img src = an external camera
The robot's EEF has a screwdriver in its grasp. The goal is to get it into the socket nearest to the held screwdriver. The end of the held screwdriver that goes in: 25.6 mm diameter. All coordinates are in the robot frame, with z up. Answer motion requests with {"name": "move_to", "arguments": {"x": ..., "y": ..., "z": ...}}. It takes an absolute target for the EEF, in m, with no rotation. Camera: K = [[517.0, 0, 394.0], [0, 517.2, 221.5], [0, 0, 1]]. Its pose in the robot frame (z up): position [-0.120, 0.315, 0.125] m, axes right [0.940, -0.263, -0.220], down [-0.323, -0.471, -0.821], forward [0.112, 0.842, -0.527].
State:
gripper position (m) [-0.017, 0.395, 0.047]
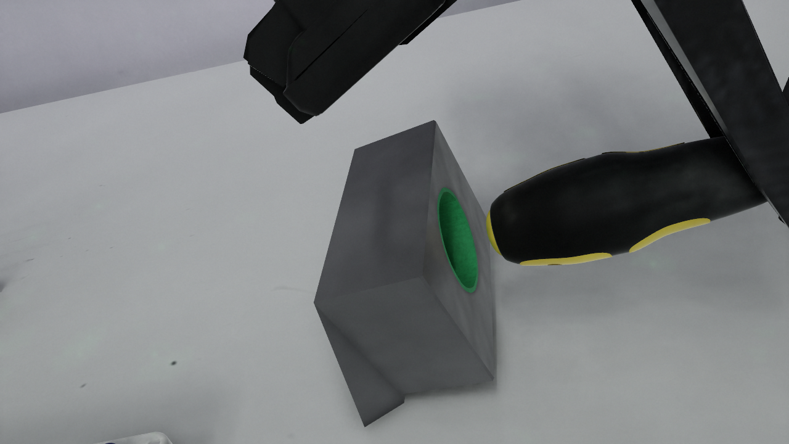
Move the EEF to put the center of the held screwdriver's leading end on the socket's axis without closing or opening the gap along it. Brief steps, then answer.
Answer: Now at [-0.017, 0.395, 0.047]
Move by [-0.001, -0.001, 0.002]
x: -0.017 - 0.001 = -0.018
y: 0.395 - 0.001 = 0.394
z: 0.047 + 0.002 = 0.049
Answer: {"name": "move_to", "arguments": {"x": -0.018, "y": 0.394, "z": 0.049}}

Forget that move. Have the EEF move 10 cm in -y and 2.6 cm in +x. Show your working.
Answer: Now at [-0.017, 0.395, 0.047]
Move by [0.026, -0.100, 0.000]
x: -0.017 + 0.026 = 0.009
y: 0.395 - 0.100 = 0.295
z: 0.047 + 0.000 = 0.047
Answer: {"name": "move_to", "arguments": {"x": 0.009, "y": 0.295, "z": 0.047}}
